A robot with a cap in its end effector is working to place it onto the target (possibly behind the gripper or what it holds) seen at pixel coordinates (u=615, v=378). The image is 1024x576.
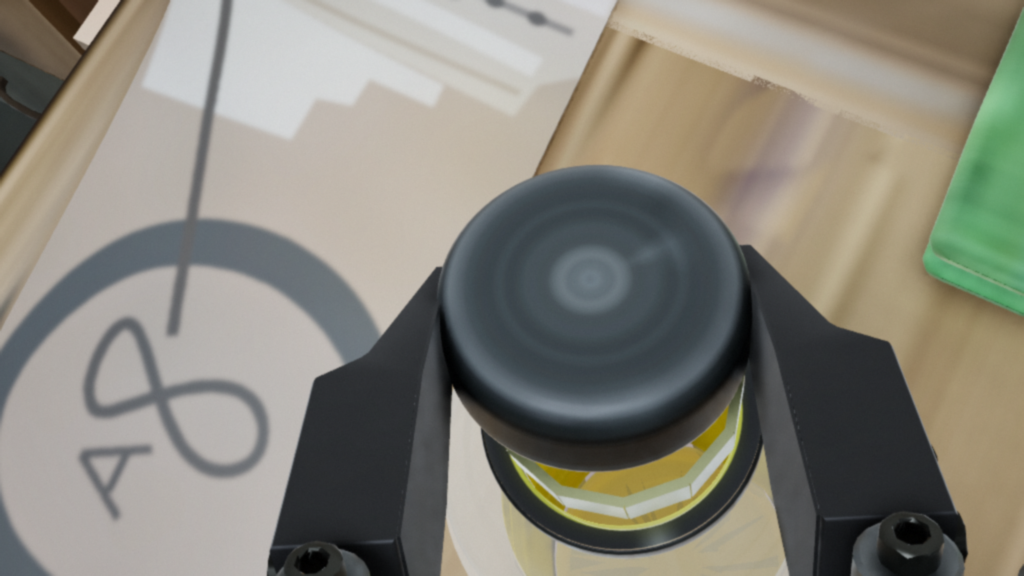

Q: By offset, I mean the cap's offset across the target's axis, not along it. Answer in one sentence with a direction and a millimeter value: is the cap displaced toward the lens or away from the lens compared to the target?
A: It is displaced 5.5 mm away from the lens.
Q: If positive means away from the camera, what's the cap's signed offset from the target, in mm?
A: +5.5 mm
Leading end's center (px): (595,331)
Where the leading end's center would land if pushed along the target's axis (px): (599,343)
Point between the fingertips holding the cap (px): (593,268)
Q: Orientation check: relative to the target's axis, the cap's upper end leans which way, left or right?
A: Right
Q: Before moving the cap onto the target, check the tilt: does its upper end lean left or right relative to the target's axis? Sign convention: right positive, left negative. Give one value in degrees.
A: 6
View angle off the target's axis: 16°
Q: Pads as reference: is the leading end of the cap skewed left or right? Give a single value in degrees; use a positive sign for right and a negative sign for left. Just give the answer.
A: 0
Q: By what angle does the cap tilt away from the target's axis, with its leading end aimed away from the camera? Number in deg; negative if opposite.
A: -11
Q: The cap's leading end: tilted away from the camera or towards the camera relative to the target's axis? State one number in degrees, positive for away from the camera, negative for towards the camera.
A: -11
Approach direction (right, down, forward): [0.16, 0.33, 0.93]
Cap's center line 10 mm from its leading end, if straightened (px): (587,308)
